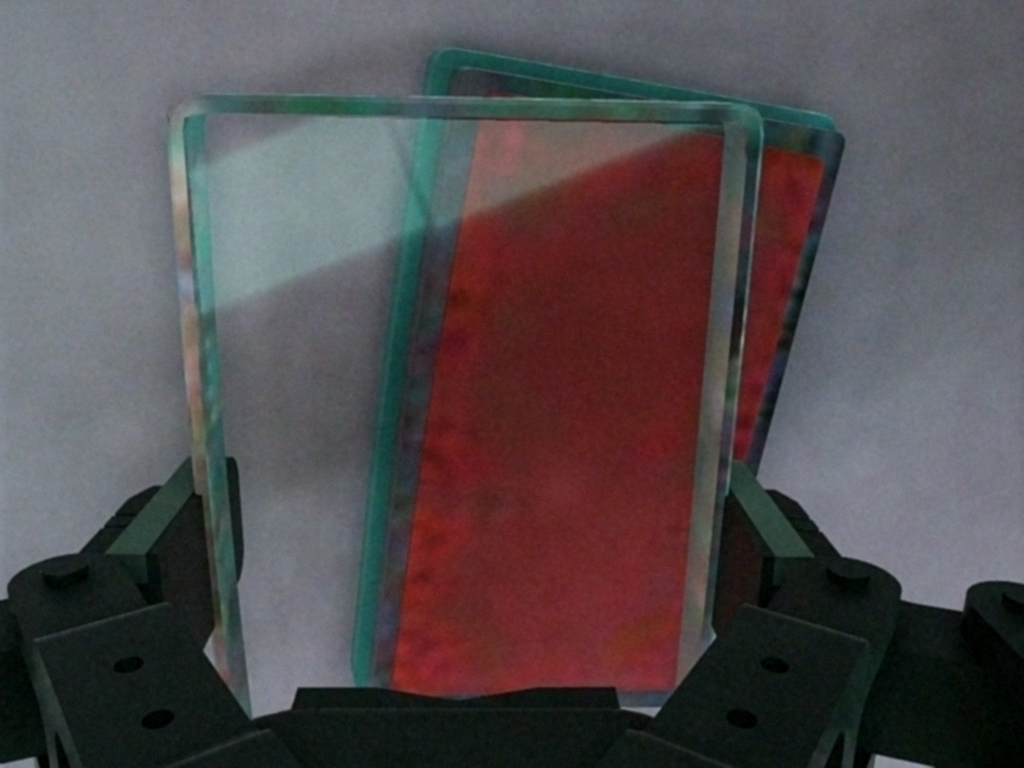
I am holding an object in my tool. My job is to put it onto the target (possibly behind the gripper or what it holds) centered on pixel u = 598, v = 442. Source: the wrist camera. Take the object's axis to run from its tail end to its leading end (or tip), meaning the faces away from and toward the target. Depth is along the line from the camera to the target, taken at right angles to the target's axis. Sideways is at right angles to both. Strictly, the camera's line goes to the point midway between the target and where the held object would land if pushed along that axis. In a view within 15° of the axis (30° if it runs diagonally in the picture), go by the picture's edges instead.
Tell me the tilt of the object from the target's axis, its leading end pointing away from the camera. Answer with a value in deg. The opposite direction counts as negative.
8

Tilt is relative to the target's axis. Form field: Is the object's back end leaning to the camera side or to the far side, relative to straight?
The back end leans 8° to the camera side.

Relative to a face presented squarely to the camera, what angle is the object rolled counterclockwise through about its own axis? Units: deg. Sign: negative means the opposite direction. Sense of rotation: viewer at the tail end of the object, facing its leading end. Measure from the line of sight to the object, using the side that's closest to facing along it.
1

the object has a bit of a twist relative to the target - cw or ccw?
ccw

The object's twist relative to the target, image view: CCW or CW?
CCW

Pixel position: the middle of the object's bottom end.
(463, 522)

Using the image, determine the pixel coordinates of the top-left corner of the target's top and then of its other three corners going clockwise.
(463, 59), (859, 137), (692, 710), (361, 718)

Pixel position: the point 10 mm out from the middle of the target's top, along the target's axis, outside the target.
(617, 465)

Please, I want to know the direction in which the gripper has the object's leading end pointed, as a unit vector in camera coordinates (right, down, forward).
[-0.04, -0.32, 0.95]

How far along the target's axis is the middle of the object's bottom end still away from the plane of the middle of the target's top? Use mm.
19.6 mm

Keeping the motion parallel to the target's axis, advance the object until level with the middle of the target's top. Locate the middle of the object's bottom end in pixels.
(441, 468)

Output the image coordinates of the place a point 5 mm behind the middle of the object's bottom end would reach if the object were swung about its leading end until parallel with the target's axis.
(470, 537)
